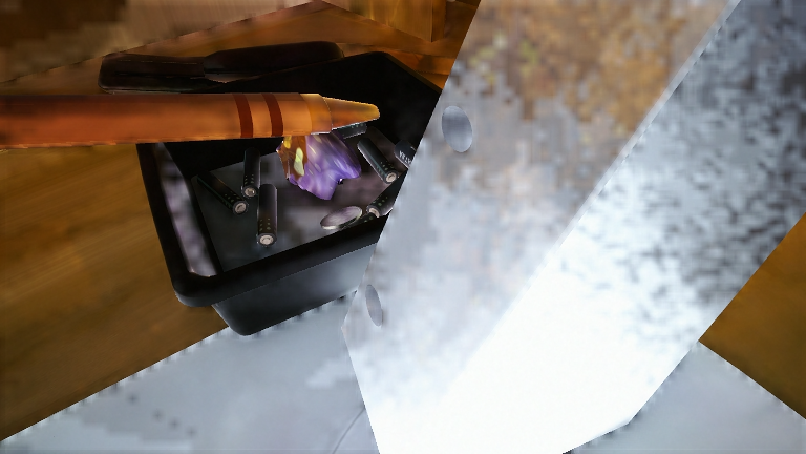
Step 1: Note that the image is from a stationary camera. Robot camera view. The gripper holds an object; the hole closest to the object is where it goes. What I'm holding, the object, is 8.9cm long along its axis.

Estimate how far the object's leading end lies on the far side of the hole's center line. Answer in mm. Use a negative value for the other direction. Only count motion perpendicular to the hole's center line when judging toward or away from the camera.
-0.6
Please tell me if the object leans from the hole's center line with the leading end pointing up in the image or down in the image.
up
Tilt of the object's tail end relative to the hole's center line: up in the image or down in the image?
down
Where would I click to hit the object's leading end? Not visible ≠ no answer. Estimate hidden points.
(376, 111)
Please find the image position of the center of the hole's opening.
(456, 128)
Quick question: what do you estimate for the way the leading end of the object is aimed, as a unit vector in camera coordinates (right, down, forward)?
[0.89, -0.14, 0.43]
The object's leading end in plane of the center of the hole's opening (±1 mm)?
no
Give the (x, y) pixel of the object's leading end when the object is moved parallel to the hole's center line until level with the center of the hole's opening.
(457, 127)
